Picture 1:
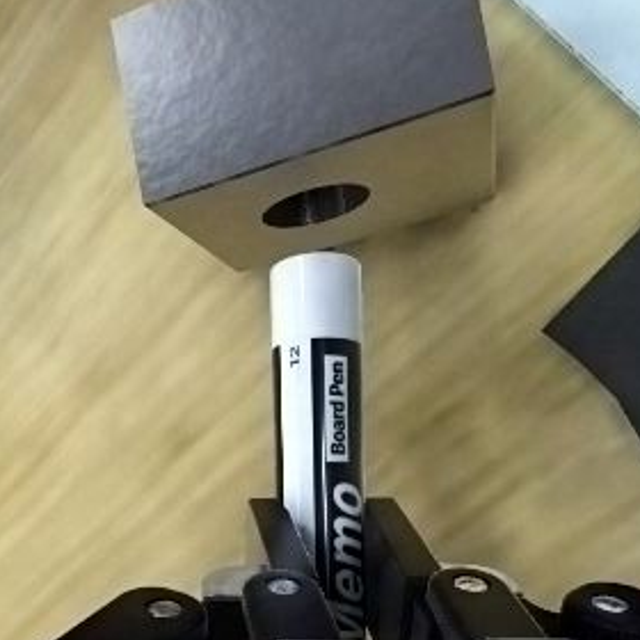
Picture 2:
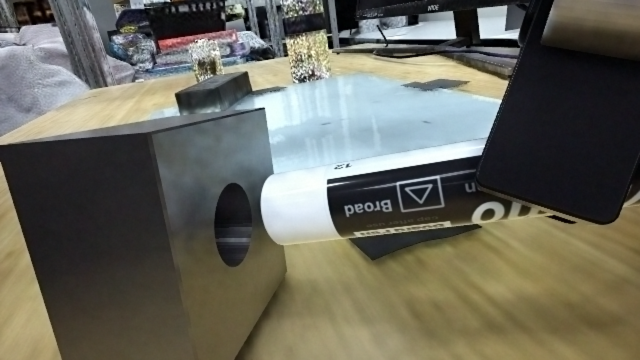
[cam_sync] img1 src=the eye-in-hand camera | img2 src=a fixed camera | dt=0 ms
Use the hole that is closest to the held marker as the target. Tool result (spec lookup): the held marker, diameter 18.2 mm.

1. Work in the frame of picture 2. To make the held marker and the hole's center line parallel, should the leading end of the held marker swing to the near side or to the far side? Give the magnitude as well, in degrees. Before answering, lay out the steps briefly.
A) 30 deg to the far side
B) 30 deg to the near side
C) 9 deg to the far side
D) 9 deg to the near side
If it were straight, the held marker would be seen about 70° from end-on
It's seen about 61° from end-on
Its tail end leans 70 - 61 = 9° to the near side, so its leading end points to the far side
=> D
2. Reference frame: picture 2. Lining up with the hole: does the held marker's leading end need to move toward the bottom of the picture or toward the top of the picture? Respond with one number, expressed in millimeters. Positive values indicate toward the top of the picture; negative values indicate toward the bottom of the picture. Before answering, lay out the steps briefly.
Leading end at [278, 209], hole at [235, 224]
Gap along the axis ≈ 13.4 mm
Pushed straight in, it lands at [229, 210]
Its miss has a component of 13.6 px toward the top of the picture
Scale that way ≈ 3.77 px/mm
Offset = 13.6 / 3.77 = 3.6 mm
=> -3.6
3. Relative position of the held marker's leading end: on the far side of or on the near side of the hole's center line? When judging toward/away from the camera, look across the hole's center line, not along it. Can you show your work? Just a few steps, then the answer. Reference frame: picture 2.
Picture 2: leading end at [278, 209], hole at [235, 224]
Picture 1: leading end at [314, 267], hole at [315, 207]
Let g be the gap along the axis, d the offset away from picture 2's camera, and s the offset downward in picture 2
s ≈ -3.6 mm
In picture 2 it looks 10.7 mm out along the axis: 0.9 g + 0.44 d + 0.01 s = 10.7
In picture 1 it looks -2.2 mm across the axis (right is positive): 0.98 d - 0.2 s = -2.2
Solving: g = 13.4 mm, d = -3.0 mm
=> Near side
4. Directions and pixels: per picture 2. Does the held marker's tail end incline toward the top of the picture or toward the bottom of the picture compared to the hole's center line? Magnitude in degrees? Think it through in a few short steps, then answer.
Leading end at [278, 209]
30 mm back along its center line: [394, 192]
If it were straight, that would be at [398, 205]
The difference has a component of 12.1 px toward the top of the picture
At about 4.33 px/mm, that's 12.1 / 4.33 = 2.8 mm
Its tail end leans asin(2.8 / 30) = 5° that way, so its leading end points toward the bottom of the picture
=> Up, 5 deg
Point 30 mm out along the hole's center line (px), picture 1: [340, 348]
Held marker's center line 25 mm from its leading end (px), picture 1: [317, 388]
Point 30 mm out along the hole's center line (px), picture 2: [344, 221]
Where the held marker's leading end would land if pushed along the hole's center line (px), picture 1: [303, 203]
